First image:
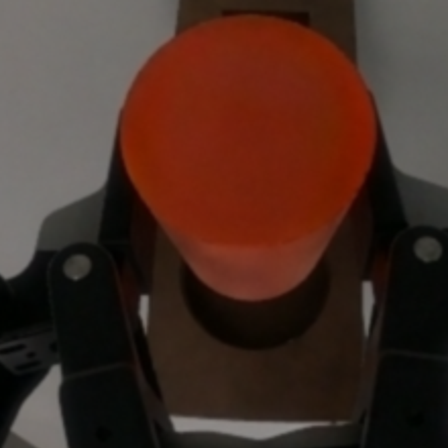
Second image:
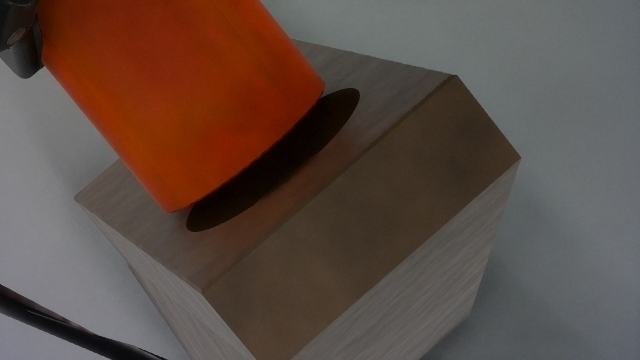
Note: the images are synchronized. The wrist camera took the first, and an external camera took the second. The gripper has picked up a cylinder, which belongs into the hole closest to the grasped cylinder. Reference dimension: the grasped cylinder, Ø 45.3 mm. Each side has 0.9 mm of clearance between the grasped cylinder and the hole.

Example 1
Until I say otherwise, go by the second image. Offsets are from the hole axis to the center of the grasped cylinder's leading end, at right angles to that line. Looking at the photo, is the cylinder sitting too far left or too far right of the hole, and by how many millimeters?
Too far left, 3 mm

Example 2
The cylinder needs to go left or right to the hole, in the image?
Right

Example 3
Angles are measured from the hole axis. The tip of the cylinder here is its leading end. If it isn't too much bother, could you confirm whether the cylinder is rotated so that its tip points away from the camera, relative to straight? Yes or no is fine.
No

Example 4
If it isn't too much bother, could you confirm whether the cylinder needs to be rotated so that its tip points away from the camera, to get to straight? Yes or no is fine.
Yes

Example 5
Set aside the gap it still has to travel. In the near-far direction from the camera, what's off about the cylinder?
It's too far from the camera.
